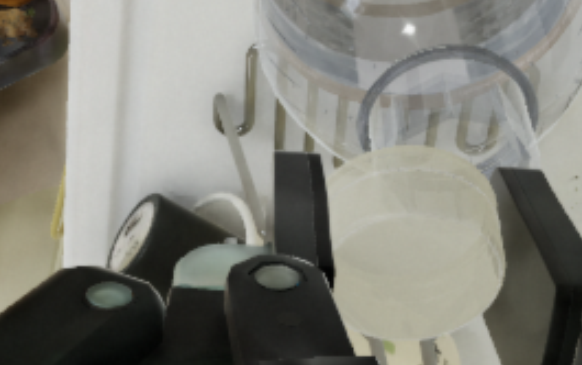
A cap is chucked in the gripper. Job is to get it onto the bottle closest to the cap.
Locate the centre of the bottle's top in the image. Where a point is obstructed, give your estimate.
(455, 168)

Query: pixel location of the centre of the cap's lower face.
(402, 217)

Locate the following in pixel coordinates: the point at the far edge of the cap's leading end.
(414, 281)

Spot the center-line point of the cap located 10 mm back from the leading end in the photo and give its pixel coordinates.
(408, 265)

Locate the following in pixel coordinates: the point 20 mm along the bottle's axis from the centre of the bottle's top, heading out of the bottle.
(474, 262)

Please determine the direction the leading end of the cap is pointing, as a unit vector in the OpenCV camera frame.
[0.01, -0.67, 0.74]

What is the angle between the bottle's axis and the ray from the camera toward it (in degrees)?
41 deg

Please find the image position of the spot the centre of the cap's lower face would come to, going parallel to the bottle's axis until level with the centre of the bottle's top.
(398, 186)

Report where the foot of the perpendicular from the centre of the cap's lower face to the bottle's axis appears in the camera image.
(461, 198)

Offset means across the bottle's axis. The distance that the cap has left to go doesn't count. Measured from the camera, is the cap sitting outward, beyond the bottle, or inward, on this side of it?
Outward

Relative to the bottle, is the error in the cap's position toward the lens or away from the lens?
Away from the lens

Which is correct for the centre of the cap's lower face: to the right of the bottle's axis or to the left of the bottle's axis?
left
